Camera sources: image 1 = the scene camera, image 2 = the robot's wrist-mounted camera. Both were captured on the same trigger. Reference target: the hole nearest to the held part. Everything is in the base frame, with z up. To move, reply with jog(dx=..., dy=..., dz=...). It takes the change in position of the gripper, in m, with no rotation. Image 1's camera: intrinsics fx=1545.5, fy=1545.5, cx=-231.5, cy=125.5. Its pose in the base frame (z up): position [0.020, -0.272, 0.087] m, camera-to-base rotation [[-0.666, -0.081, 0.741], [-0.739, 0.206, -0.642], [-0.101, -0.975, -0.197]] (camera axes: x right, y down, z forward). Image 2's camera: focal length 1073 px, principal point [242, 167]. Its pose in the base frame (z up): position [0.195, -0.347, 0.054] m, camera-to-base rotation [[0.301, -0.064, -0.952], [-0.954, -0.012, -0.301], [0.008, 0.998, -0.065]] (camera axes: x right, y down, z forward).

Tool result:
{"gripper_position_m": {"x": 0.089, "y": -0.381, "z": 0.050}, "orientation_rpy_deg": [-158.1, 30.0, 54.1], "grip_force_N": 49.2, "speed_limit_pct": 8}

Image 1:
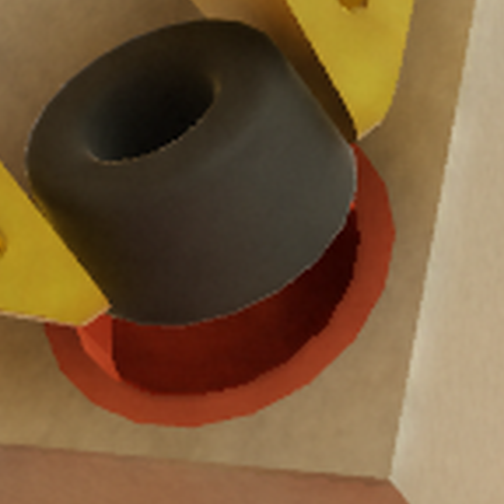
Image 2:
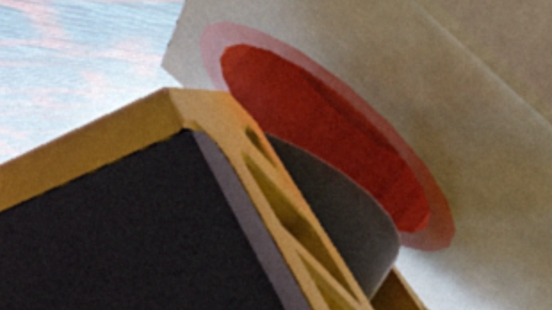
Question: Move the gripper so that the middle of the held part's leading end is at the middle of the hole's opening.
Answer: jog(dx=0.002, dy=-0.002, dz=-0.004)

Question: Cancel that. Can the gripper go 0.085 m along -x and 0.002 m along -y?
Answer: jog(dx=-0.085, dy=-0.002, dz=0.000)
